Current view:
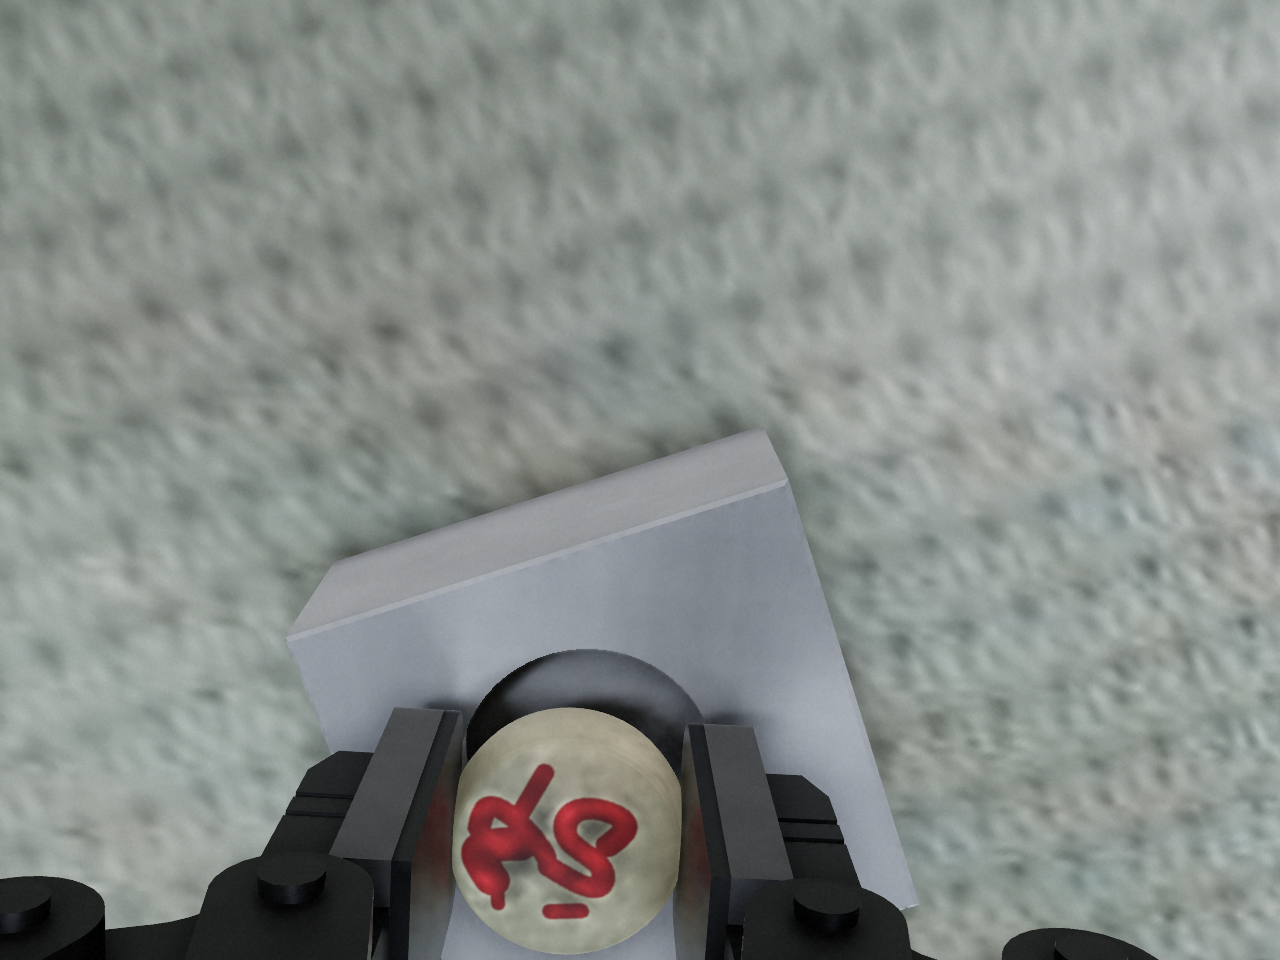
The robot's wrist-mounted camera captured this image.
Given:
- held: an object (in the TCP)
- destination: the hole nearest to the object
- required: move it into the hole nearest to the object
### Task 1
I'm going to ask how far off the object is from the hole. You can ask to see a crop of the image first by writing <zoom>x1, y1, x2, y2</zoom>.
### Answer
<zoom>330, 410, 880, 960</zoom>
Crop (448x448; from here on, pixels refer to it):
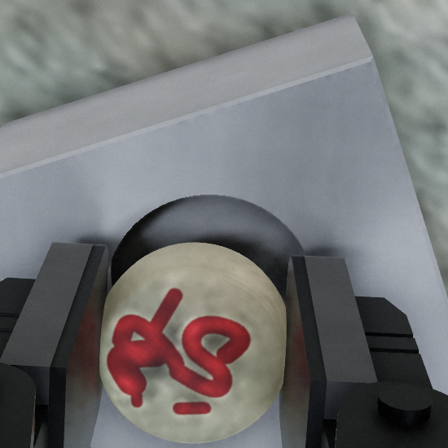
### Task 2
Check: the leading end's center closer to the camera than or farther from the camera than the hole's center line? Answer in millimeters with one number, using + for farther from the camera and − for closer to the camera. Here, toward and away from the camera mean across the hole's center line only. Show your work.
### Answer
Leading end at (195, 323), hole at (210, 293)
Gap along the axis ≈ 0.2 mm
Pushed straight in, it lands at (195, 322)
Its miss has a component of 30.5 px farther from the camera
Scale that way ≈ 7.02 px/mm
Offset = 30.5 / 7.02 = 4.3 mm
=> 4.3
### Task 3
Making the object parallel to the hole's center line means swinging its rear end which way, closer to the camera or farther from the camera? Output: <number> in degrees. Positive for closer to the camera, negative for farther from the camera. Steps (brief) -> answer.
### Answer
If it were straight, the object would be seen about 26° from end-on
It's seen about 25° from end-on
Its rear end leans 26 - 25 = 1° closer to the camera, so its leading end points farther from the camera
=> -1
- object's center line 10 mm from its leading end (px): (192, 358)
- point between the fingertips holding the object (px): (193, 344)
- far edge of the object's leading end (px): (190, 405)
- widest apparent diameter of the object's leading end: 180 px
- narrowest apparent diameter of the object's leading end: 166 px
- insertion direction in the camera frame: [-0.01, -0.23, 0.97]
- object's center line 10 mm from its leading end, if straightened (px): (192, 359)
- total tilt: 1 degree
